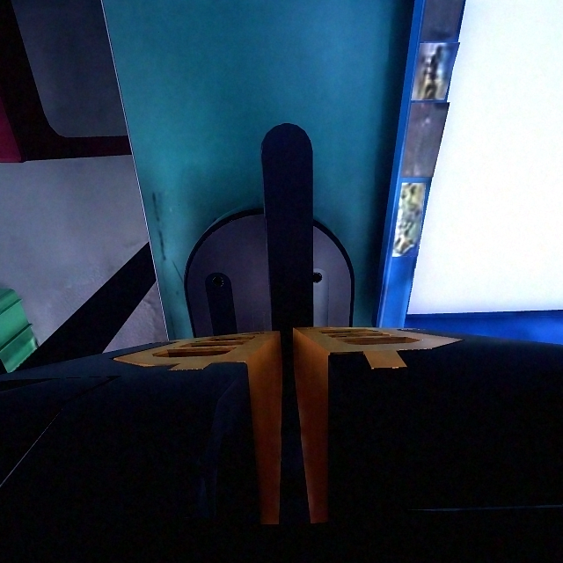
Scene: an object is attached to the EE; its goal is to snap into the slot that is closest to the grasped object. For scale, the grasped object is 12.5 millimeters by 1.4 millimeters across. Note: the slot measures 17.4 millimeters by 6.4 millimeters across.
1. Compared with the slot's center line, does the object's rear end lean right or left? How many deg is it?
1° left

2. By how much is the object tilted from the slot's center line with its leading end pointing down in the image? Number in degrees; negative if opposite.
27

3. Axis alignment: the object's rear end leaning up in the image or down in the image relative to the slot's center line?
up

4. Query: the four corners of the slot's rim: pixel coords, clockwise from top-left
(277, 478), (321, 477), (322, 496), (277, 497)

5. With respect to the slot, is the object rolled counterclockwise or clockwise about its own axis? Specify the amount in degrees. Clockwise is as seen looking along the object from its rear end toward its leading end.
14° counterclockwise

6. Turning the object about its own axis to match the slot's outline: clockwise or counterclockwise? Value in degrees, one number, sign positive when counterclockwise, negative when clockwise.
-14

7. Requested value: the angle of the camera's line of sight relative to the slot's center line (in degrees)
6

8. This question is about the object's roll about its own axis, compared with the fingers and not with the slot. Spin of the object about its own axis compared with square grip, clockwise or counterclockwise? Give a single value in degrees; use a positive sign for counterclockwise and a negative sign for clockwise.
14

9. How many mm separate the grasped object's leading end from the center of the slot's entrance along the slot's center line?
Unclear from nearly end-on: about 4 to 20 mm. A side view would settle it.

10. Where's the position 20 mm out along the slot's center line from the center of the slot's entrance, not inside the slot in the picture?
(299, 479)

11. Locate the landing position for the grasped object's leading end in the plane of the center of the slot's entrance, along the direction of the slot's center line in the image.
(297, 472)

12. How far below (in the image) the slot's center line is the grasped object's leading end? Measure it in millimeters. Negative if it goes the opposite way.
-4.9

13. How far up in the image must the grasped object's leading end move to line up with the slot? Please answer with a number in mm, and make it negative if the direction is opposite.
-4.9

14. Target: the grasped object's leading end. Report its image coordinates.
(297, 467)

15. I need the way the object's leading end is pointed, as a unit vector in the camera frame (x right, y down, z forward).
[0.04, 0.91, 0.41]

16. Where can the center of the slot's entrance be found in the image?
(299, 487)

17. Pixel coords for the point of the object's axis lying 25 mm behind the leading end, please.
(296, 418)
